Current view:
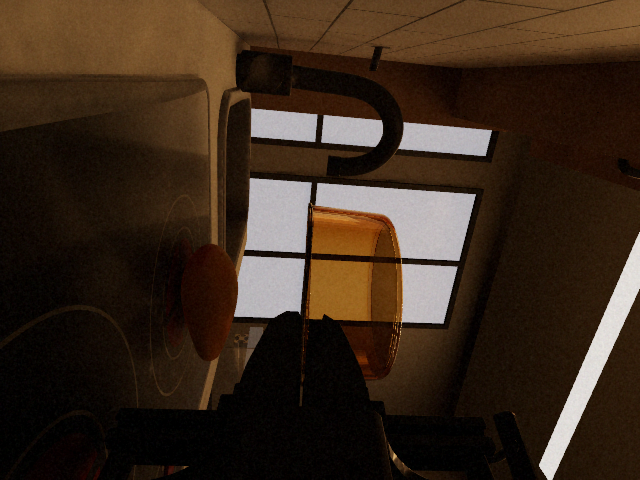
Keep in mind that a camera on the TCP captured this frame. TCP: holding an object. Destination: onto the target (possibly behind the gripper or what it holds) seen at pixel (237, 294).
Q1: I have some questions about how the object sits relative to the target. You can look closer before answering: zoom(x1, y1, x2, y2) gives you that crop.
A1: zoom(160, 150, 410, 400)
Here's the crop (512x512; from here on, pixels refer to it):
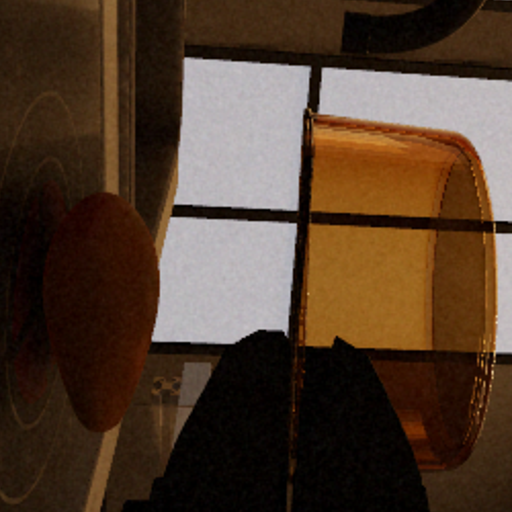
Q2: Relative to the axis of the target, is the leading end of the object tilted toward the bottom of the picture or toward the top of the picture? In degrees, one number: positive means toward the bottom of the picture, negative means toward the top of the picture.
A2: 0.1
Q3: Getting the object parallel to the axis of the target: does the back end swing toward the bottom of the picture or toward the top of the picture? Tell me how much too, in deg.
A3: 0.1° down
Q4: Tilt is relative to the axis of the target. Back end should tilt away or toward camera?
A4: away
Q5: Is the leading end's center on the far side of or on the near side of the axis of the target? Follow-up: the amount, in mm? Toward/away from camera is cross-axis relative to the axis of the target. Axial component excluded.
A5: Unclear from this view: probably between 20.0 mm to the near side and 1.0 mm to the far side. I'd look again from closer, or from another side.
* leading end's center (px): (295, 290)
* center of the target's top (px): (158, 295)
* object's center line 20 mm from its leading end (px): (381, 293)
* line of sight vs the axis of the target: 84.8°
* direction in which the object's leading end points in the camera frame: [-1.00, -0.04, -0.04]
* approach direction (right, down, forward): [-0.99, -0.06, -0.11]
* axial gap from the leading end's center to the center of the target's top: 31.7 mm
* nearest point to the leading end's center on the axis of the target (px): (294, 300)
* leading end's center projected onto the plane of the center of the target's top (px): (157, 284)
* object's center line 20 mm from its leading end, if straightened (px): (380, 293)
